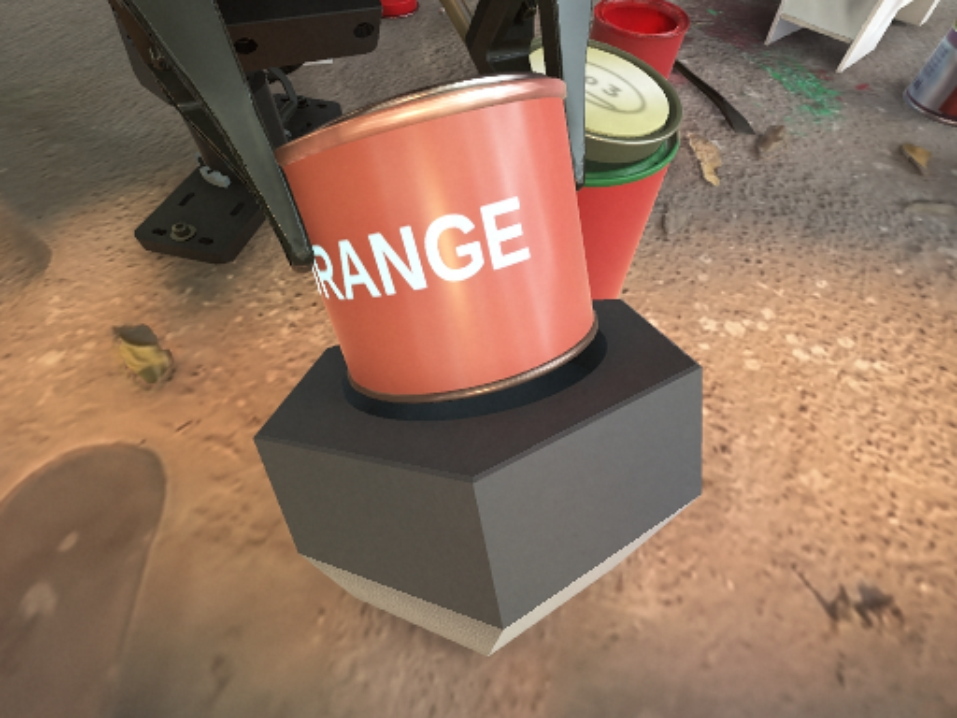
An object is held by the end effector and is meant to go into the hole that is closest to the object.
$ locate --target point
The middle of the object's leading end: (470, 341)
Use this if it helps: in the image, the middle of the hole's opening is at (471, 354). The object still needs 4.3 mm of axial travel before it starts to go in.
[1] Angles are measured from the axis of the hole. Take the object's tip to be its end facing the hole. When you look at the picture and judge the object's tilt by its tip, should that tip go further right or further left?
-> The tip should go further left.
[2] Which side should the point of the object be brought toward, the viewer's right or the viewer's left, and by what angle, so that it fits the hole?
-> The viewer's left, 3°
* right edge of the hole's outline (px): (601, 330)
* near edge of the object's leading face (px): (481, 396)
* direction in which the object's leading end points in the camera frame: [0.22, 0.90, 0.38]
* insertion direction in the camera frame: [0.17, 0.92, 0.36]
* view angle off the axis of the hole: 69°
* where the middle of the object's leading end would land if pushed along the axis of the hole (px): (473, 353)
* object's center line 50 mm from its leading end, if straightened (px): (440, 177)
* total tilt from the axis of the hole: 3°
